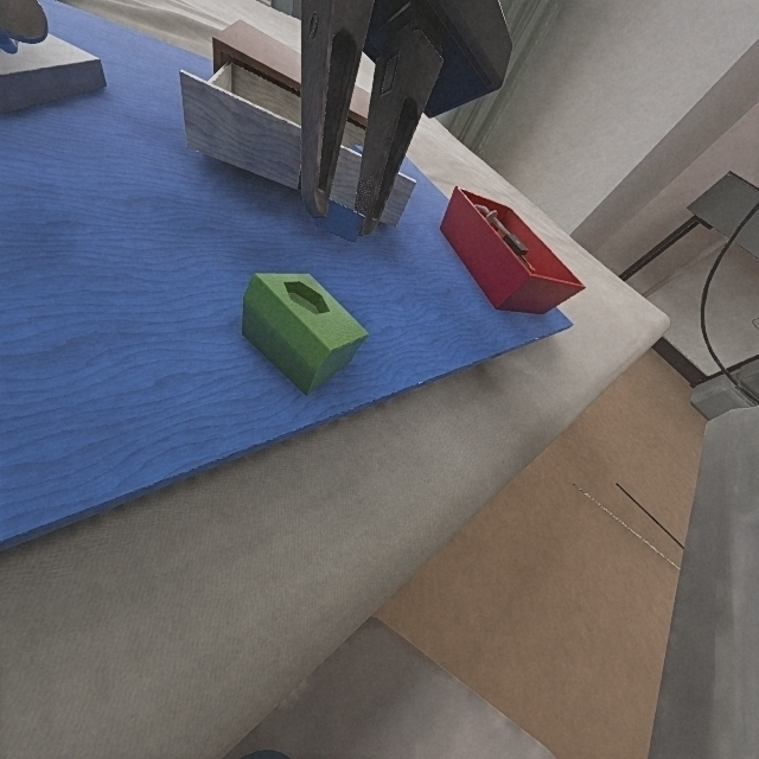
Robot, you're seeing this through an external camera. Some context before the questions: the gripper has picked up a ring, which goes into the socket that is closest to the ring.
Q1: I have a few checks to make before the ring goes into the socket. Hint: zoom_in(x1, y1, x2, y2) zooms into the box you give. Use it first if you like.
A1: zoom_in(230, 200, 390, 360)
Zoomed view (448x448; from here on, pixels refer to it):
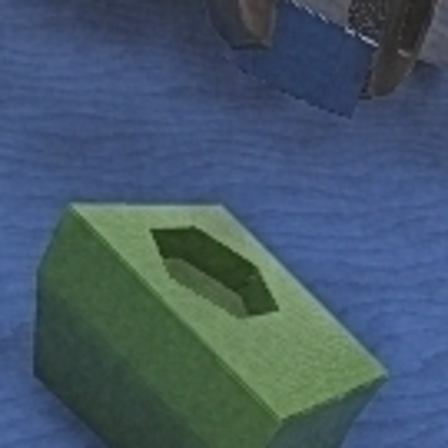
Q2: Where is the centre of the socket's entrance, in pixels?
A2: (216, 271)
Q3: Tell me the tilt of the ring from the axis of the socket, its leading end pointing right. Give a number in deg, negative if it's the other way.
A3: 12
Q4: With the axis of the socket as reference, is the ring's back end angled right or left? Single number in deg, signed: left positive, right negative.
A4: 12
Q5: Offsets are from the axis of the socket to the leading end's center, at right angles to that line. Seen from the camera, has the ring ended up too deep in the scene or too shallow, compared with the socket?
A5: Too deep
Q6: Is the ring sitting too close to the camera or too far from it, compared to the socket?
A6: Too far
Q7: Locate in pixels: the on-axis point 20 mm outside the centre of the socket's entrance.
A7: (274, 175)
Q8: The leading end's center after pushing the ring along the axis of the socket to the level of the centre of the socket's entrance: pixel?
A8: (211, 223)
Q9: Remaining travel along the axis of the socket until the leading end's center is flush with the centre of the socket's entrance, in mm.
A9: 28.5 mm
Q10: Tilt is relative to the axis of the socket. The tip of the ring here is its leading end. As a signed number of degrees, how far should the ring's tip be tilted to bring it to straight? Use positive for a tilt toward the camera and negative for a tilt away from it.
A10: -9°
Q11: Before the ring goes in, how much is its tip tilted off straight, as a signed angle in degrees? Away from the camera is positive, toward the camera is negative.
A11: -9°
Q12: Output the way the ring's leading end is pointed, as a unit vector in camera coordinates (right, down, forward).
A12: [-0.40, 0.80, 0.45]
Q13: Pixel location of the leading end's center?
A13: (288, 88)
